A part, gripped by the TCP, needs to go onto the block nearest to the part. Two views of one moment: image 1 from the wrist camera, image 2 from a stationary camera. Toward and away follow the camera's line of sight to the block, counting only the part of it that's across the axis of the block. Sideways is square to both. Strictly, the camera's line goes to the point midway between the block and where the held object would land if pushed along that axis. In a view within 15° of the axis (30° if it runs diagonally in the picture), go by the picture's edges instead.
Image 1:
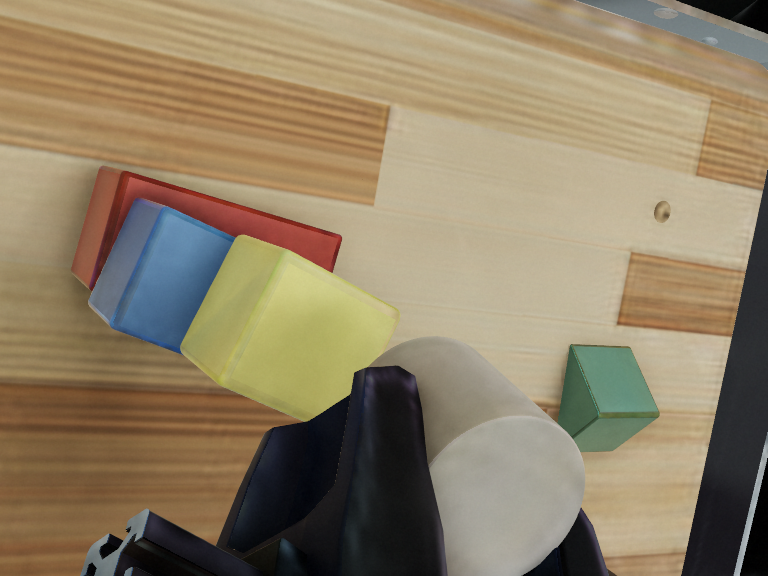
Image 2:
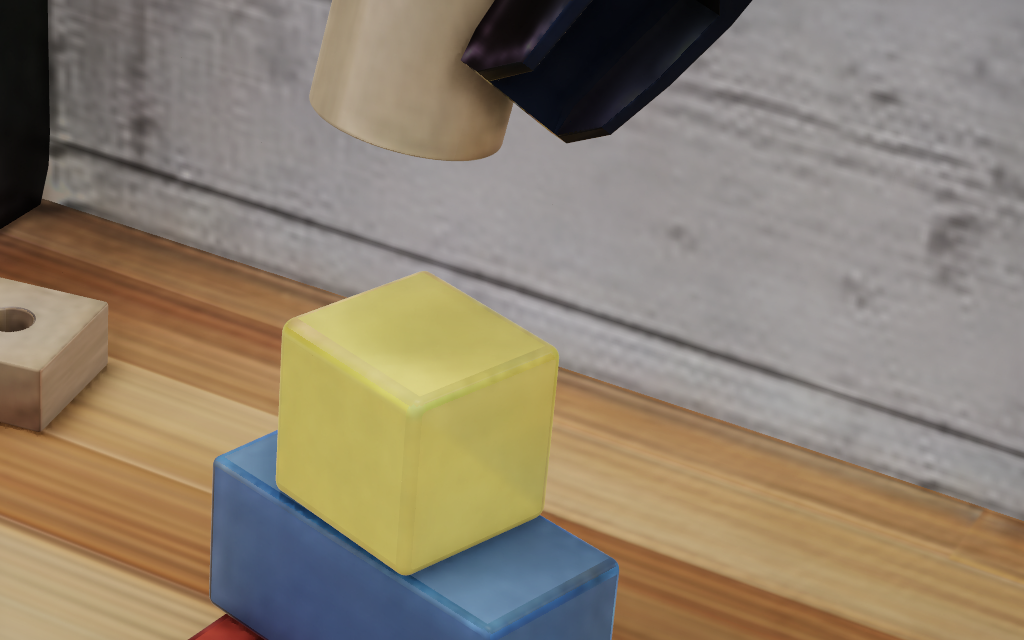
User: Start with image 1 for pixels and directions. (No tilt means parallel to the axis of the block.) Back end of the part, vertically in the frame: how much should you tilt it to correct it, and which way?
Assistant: 11.7°, up

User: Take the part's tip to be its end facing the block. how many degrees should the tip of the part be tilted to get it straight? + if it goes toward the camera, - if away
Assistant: +1.8°

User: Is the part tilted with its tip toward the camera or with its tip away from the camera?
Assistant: It's tilted 1.8° with its tip away from the camera.

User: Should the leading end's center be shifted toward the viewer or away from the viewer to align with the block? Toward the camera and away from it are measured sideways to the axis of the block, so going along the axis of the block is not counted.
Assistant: toward

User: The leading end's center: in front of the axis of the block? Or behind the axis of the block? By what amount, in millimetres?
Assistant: behind, 7.8 mm
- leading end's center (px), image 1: (421, 411)
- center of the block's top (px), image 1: (316, 347)
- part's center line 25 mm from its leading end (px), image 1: (485, 487)
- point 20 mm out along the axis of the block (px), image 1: (362, 372)
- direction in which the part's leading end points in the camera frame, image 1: [-0.34, -0.32, 0.88]
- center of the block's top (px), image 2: (421, 332)
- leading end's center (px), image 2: (405, 121)
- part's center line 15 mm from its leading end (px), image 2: (430, 23)
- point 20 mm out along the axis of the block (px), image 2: (430, 209)
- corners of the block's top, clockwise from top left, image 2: (279, 318), (426, 264), (563, 346), (415, 406)
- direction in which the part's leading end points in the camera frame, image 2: [-0.25, 0.89, 0.38]
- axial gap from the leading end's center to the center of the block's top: 30.3 mm
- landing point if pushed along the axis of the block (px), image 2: (393, 308)
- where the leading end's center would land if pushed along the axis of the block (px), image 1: (344, 368)
